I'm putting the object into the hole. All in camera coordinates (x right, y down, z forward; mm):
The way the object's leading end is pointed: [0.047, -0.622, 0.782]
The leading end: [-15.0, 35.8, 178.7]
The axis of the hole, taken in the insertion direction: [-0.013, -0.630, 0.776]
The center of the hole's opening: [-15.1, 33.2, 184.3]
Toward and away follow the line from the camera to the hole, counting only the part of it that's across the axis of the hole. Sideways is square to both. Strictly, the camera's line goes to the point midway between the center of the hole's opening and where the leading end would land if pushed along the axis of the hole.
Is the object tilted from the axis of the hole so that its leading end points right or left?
right

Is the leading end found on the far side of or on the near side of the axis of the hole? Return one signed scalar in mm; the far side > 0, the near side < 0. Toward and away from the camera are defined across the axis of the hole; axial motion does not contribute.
-2

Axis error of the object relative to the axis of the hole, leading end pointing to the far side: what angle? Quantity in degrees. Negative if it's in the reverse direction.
0
